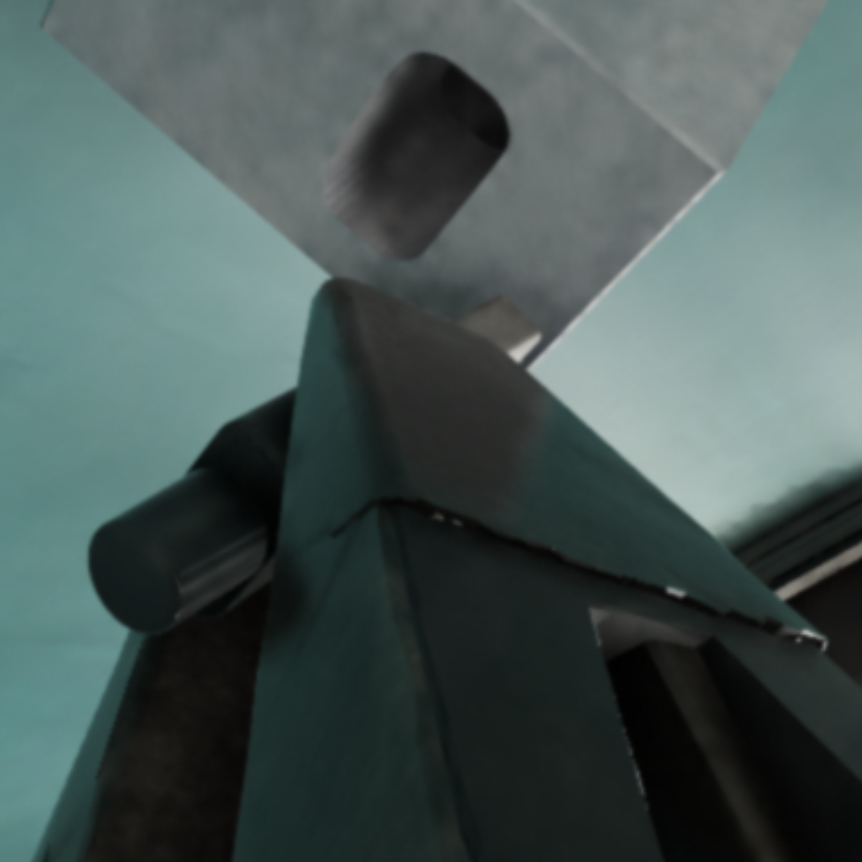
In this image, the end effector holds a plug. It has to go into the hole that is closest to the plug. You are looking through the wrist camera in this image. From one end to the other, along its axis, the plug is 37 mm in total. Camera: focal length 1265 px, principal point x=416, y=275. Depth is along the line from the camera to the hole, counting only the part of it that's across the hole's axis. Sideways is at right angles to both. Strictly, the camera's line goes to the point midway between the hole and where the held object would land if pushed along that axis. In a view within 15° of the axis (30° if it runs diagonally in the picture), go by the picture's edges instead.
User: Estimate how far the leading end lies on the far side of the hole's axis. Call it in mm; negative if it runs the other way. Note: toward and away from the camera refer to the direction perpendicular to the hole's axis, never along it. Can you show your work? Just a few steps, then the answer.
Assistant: Leading end at x=477, y=364, hole at x=410, y=160
Gap along the axis ≈ 2.9 mm
Pushed straight in, it lands at x=491, y=345
Its miss has a component of 82.4 px further from the camera
Scale that way ≈ 10.6 px/mm
Offset = 82.4 / 10.6 = 7.8 mm
So: 7.8
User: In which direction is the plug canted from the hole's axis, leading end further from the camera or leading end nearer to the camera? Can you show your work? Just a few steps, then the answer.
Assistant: If it were straight, the plug would be seen about 40° from end-on
It's seen about 35° from end-on
Its rear end leans 40 - 35 = 5° nearer to the camera, so its leading end points further from the camera
So: Further
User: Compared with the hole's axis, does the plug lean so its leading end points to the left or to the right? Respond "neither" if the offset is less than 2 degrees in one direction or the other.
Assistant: Right
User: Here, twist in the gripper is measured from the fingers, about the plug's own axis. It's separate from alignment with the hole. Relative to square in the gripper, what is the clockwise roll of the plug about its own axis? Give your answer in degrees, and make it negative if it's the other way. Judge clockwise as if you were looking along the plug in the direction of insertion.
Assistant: -1
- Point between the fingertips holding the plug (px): x=370, y=464
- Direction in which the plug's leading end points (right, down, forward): [0.52, -0.24, 0.82]
